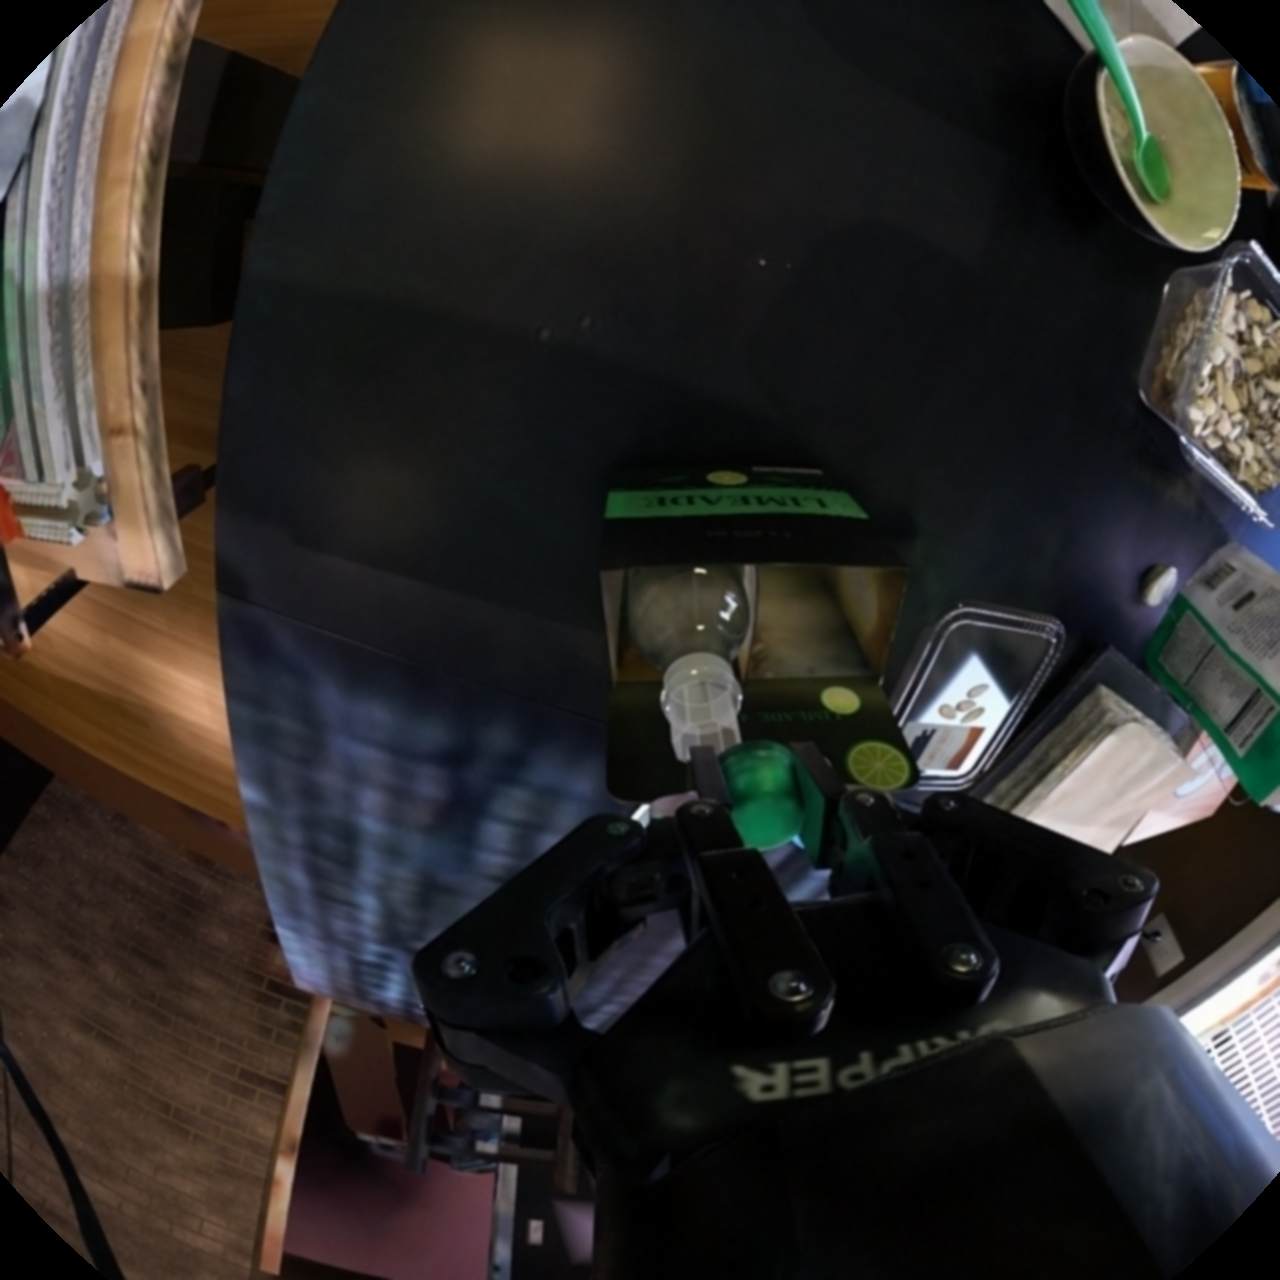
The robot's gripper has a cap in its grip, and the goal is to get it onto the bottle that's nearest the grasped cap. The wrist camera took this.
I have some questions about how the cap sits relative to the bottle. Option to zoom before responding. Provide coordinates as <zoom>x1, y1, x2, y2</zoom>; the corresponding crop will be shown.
<zoom>640, 650, 860, 870</zoom>
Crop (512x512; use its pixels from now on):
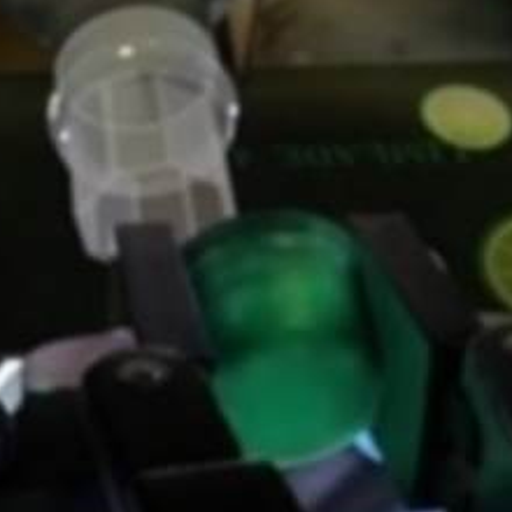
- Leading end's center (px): (260, 279)
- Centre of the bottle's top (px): (157, 219)
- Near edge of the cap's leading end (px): (251, 210)
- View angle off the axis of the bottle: 46°
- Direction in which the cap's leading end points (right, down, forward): [0.00, -0.57, 0.82]
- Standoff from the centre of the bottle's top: 7.4 mm
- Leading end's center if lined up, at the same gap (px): (163, 262)
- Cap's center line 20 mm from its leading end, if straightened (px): (285, 407)
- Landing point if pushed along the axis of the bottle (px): (251, 236)

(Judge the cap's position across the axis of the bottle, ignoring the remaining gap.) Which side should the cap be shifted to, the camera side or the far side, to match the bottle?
The camera side, 6.4 mm.

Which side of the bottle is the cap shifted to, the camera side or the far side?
The far side, 6.4 mm.

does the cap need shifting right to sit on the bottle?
no

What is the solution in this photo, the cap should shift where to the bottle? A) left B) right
A
